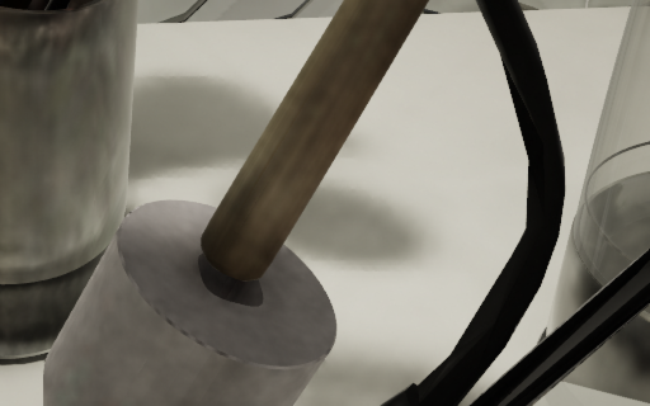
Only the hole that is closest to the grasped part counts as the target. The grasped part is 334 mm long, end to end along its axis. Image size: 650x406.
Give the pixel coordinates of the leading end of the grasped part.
(226,265)
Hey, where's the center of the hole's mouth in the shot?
(230,279)
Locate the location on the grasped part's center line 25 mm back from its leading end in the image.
(270,191)
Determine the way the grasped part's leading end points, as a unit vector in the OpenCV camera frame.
[-0.51, 0.82, 0.28]
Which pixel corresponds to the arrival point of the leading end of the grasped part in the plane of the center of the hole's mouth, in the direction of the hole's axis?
(220,274)
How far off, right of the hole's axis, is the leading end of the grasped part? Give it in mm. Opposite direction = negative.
-3.1
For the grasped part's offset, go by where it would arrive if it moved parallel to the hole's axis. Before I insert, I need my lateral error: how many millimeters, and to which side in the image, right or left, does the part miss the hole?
3.1 mm, left
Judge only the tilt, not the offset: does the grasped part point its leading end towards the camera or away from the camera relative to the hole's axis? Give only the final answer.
Towards
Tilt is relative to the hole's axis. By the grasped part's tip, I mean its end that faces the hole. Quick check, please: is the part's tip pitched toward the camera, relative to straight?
Yes
